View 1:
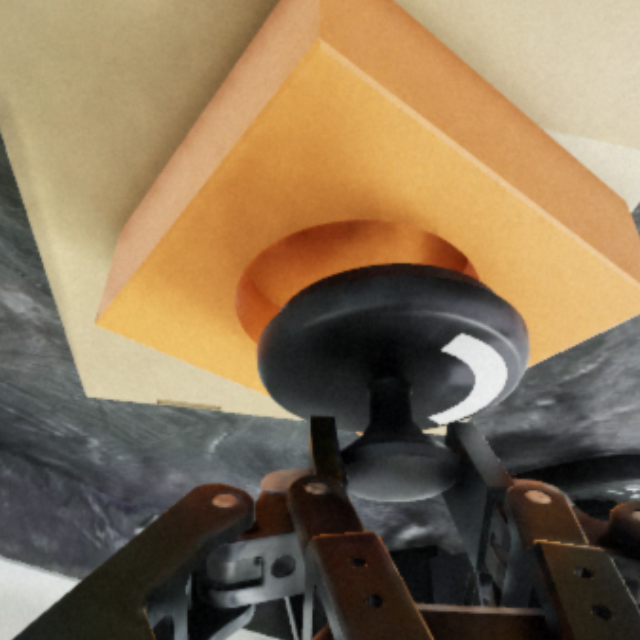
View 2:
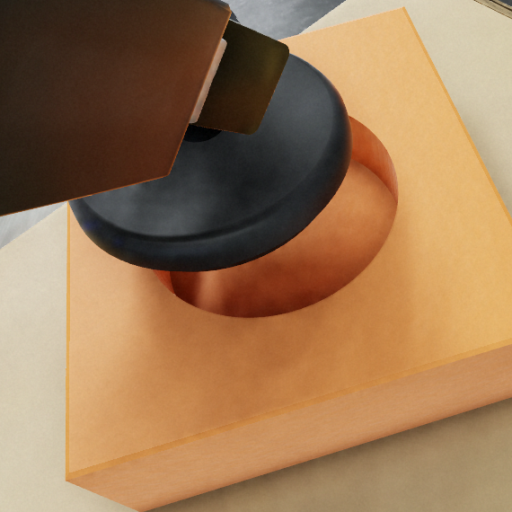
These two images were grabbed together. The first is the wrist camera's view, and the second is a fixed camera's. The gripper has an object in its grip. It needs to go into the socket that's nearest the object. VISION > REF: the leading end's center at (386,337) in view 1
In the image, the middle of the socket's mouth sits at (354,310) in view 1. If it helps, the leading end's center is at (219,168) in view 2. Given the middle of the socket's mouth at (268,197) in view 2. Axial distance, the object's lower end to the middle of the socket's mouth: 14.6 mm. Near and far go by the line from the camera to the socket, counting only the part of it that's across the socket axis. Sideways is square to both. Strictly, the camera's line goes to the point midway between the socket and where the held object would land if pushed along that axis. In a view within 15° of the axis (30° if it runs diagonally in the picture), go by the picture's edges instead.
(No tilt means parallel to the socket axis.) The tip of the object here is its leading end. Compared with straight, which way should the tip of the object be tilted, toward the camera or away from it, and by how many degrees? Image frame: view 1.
Away from the camera, 3°
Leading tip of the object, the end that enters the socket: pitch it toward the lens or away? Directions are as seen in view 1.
Away
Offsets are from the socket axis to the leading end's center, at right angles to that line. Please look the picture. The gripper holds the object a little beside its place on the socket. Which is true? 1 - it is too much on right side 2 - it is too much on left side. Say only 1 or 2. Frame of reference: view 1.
1
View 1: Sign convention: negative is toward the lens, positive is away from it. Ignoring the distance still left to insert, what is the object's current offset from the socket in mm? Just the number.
-5.1
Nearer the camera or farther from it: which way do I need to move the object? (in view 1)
Farther from it.
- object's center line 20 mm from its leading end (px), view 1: (390,397)
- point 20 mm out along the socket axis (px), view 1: (355,362)
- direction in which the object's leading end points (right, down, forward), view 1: [0.05, -0.86, 0.50]
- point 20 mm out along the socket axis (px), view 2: (251,154)
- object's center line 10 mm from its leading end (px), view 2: (209,143)
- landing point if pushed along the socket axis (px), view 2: (233,198)
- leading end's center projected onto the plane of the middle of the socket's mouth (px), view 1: (384,298)
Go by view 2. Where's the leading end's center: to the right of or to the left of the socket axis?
left
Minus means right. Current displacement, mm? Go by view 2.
9.4 mm
